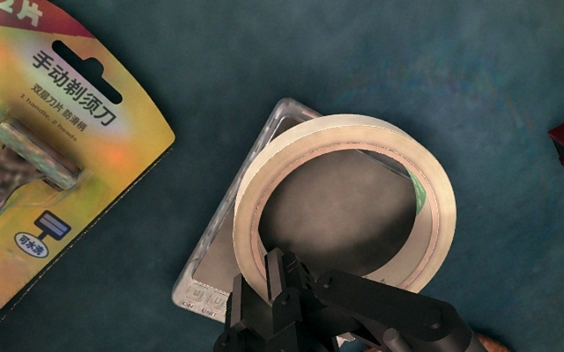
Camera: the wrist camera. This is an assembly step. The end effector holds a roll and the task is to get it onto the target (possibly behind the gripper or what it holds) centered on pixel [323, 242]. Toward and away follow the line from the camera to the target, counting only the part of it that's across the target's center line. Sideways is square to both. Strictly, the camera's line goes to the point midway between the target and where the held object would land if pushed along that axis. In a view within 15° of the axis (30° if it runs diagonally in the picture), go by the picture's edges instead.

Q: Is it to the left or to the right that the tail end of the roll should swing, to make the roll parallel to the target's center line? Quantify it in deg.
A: right, 1°
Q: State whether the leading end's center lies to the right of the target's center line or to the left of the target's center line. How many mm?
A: right, 11.9 mm
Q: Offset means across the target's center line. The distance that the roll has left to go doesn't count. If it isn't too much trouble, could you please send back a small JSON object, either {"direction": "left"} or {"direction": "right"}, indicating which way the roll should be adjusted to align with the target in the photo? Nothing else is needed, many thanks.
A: {"direction": "left"}
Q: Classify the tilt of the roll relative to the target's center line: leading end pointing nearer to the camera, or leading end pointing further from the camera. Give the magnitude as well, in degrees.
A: further, 2°
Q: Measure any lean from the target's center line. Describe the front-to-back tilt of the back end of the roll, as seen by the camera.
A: Leaning toward the camera
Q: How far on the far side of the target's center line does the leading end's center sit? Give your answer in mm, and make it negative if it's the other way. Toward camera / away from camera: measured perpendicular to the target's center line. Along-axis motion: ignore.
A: -14.9
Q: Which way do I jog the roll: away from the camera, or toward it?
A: away
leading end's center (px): [337, 214]
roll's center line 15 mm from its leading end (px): [343, 229]
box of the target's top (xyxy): [187, 110, 458, 344]
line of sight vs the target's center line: 33°
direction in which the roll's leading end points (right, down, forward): [-0.07, -0.36, 0.93]
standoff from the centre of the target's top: 5.2 mm
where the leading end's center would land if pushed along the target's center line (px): [335, 209]
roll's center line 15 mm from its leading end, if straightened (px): [345, 229]
